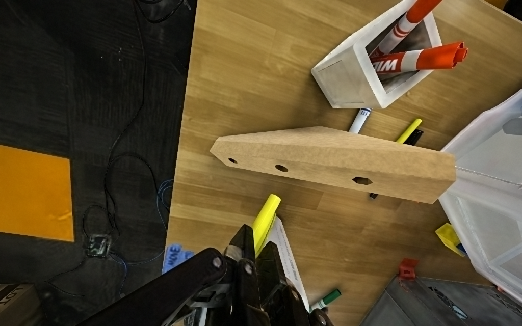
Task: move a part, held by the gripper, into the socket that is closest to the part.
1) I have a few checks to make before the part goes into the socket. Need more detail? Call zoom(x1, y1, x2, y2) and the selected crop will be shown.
zoom(220, 140, 330, 250)
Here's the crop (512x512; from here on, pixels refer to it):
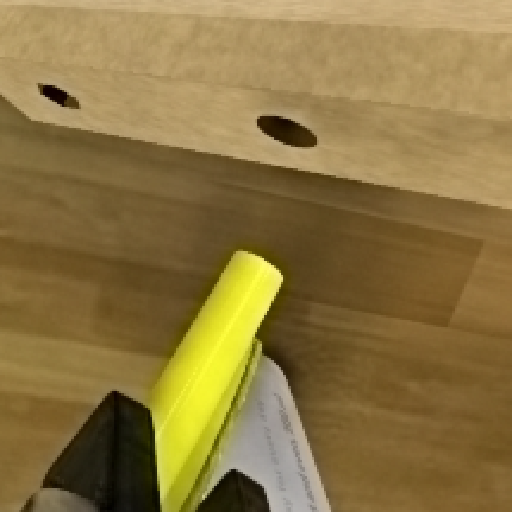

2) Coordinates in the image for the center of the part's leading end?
(259, 265)

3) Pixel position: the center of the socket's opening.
(286, 132)

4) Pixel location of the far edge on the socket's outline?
(282, 143)

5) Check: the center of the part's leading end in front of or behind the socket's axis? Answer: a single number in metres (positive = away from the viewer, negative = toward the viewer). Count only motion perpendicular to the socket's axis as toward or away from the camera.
-0.006

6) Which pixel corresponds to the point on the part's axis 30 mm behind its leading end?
(180, 407)

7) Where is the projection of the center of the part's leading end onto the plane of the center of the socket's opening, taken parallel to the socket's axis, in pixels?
(311, 129)

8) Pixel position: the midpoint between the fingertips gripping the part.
(151, 476)

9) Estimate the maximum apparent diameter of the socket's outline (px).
65 px

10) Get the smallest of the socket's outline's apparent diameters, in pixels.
24 px

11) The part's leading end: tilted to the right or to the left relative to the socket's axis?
right

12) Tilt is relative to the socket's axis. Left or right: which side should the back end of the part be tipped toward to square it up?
Right

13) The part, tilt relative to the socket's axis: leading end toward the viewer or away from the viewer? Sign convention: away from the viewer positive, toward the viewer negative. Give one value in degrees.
+4

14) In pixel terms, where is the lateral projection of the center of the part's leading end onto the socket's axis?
(235, 263)
